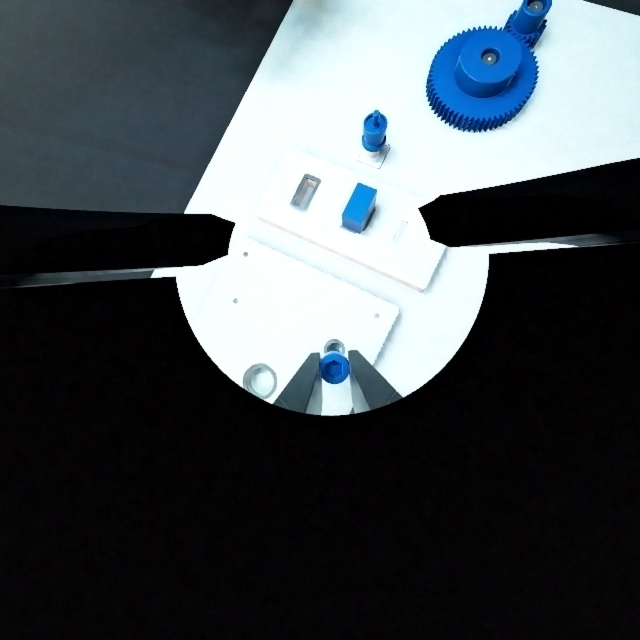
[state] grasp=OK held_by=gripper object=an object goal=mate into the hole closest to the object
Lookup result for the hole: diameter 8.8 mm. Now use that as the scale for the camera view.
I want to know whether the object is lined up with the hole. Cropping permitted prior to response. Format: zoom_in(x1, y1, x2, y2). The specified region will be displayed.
zoom_in(290, 310, 390, 410)
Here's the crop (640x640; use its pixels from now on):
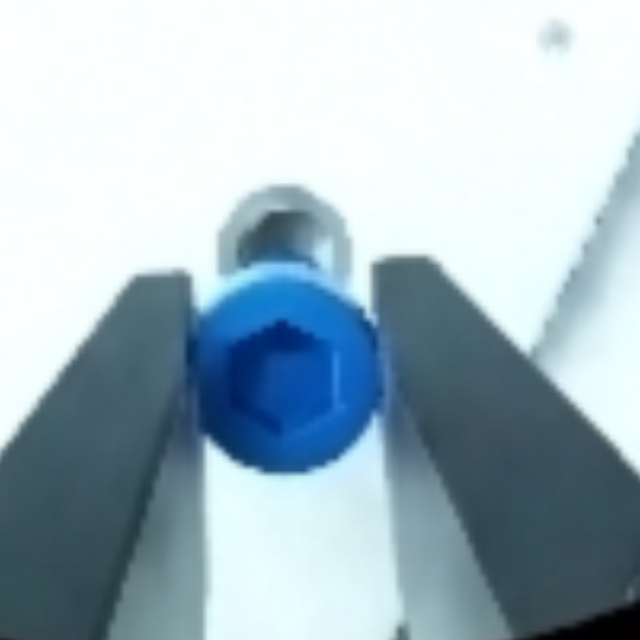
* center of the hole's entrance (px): [284, 254]
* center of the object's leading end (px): [284, 302]
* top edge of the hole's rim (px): [284, 206]
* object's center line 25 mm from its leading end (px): [283, 360]
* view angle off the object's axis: 9 degrees
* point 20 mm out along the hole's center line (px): [269, 257]
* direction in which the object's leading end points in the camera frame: [0.05, -0.02, 1.00]
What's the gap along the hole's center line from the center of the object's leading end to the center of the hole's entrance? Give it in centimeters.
Hard to tell when looking along the axis: probably 2.00 to 3.80 cm. A look from the side would settle it.
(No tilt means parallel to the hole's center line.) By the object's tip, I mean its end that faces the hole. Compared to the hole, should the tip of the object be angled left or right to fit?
Right.
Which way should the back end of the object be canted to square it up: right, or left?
It should be canted left.
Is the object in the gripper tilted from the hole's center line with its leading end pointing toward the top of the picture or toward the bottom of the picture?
up
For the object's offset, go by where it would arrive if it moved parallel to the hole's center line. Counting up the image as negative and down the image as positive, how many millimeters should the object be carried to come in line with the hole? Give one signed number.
-3.5 mm
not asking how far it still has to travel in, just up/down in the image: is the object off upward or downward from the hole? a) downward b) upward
a
